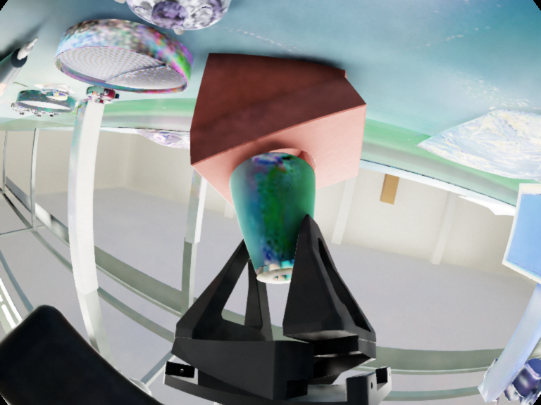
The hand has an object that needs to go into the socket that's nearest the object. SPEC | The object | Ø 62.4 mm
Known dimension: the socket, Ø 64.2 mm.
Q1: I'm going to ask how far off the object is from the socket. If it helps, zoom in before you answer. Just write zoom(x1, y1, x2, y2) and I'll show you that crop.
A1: zoom(120, 100, 370, 350)
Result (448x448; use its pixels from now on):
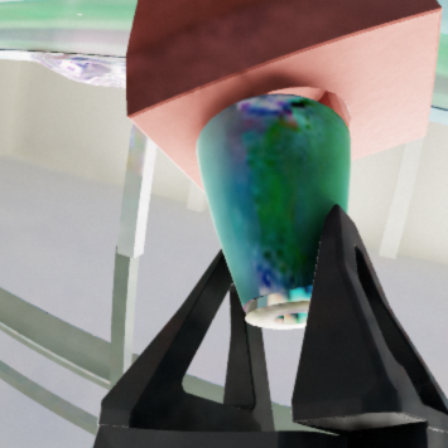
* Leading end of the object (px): [273, 143]
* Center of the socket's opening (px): [281, 136]
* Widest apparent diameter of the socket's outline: 147 px
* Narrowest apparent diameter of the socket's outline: 79 px
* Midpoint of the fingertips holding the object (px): [286, 233]
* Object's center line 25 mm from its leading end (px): [277, 195]
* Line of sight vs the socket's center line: 57°
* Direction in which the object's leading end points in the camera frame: [-0.07, -0.82, 0.57]
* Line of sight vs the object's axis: 50°
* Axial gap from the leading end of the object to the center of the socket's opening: 8 mm
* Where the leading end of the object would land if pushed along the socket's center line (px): [268, 127]
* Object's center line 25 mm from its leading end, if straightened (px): [288, 197]
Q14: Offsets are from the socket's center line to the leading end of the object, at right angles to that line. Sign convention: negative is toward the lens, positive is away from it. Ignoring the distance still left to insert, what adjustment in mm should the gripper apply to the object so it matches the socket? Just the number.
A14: 9
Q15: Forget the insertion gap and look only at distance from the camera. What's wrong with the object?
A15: Too close to the camera.
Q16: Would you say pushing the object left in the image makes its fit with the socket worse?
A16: Yes
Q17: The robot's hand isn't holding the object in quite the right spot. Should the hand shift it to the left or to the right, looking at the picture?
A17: It should shift it to the right.
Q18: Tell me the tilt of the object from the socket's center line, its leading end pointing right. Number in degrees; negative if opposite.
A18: 8
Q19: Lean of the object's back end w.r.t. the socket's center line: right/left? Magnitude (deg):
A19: 8° left
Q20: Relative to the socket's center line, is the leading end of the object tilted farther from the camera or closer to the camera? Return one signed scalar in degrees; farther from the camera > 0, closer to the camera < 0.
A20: 9
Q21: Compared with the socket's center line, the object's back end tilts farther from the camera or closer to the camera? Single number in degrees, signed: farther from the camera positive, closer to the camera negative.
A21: -9
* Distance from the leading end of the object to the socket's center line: 10 mm
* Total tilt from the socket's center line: 12°
